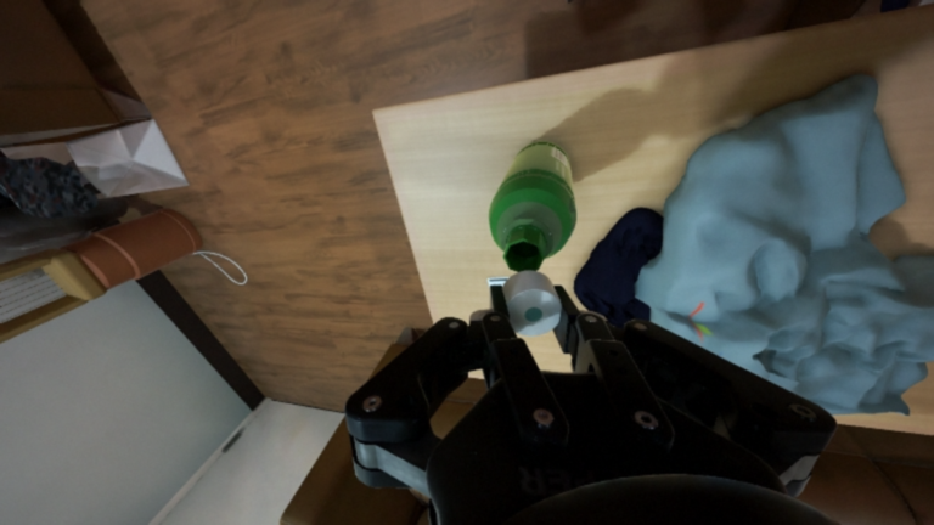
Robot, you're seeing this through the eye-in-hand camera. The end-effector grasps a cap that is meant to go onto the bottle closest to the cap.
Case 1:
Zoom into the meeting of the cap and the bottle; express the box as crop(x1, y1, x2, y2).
crop(470, 190, 610, 330)
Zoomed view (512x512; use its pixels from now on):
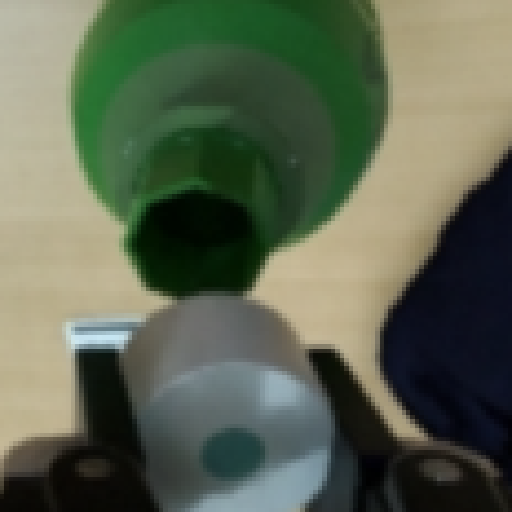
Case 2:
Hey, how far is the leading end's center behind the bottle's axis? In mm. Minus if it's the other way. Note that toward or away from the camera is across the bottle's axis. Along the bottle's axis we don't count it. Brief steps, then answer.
Leading end at [209, 373], bottle at [196, 245]
Gap along the axis ≈ 15.8 mm
Pushed straight on, it lands at [217, 317]
Its miss has a component of 67.7 px away from the viewer
Scale that way ≈ 5.02 px/mm
Offset = 67.7 / 5.02 = 13.5 mm
=> 13.5
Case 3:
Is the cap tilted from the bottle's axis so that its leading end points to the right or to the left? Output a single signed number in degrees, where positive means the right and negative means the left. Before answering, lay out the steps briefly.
Leading end at [209, 373]
20 mm back along its center line: [231, 451]
If it were straight, that would be at [197, 458]
The difference has a component of 33.3 px to the right
At about 7.24 px/mm, that's 33.3 / 7.24 = 4.6 mm
Its rear end leans asin(4.6 / 20) = 13° that way, so its leading end points to the left
=> -13
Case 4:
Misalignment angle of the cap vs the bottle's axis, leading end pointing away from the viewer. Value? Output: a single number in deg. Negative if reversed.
6
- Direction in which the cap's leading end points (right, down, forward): [0.02, -0.46, 0.89]
